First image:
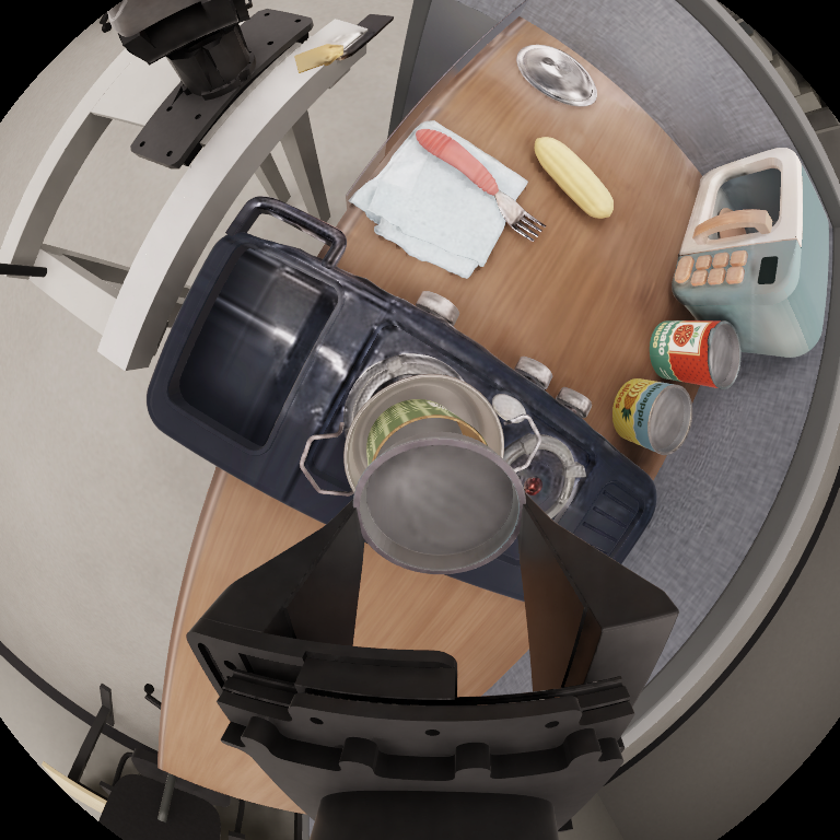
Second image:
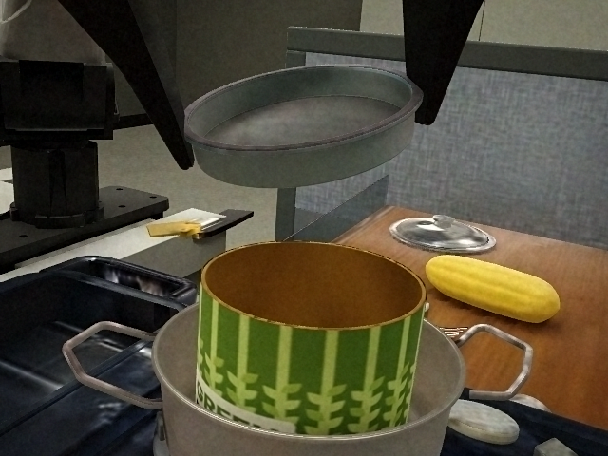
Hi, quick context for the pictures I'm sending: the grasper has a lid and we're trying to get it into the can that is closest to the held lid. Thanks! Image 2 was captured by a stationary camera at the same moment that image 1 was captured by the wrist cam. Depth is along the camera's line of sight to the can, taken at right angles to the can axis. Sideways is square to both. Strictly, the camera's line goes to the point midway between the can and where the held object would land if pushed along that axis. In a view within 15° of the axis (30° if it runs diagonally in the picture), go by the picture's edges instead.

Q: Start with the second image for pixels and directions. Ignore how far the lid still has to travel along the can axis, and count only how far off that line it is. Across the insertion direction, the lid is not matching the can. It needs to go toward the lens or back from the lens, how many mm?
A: Toward the lens, 5.1 mm.
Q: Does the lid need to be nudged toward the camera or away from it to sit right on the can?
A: Toward it
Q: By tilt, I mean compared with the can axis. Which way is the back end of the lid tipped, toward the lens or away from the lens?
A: Toward the lens
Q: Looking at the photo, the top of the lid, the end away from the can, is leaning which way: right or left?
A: left
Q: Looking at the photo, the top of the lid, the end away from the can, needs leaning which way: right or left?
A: right
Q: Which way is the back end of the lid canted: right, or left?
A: It's canted left.
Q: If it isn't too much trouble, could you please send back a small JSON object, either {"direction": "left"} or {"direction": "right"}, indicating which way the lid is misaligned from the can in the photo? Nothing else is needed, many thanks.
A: {"direction": "left"}
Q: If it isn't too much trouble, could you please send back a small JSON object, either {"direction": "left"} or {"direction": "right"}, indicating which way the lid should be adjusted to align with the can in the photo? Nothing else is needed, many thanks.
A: {"direction": "right"}
